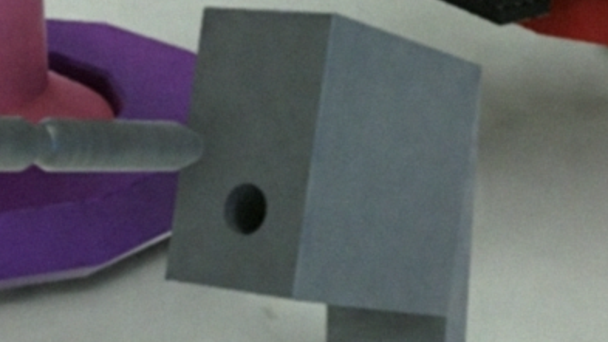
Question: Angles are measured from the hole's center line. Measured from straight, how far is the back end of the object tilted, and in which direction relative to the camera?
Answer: 4°, away from the camera
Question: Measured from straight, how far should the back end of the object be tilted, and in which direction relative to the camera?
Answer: 4°, toward the camera
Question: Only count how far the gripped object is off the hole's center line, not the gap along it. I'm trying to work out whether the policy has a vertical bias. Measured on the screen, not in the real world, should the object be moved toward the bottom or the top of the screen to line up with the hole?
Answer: Bottom
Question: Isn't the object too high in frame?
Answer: Yes
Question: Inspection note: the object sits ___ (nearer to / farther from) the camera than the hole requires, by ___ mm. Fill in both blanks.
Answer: Nearer to, 3.6 mm
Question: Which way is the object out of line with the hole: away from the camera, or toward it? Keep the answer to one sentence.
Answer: It is out of line toward the camera.
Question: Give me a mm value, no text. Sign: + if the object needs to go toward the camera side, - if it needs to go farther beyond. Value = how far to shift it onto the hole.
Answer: -3.6
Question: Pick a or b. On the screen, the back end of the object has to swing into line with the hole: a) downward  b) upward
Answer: b
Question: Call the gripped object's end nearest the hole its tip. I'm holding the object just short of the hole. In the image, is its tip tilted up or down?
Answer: Up
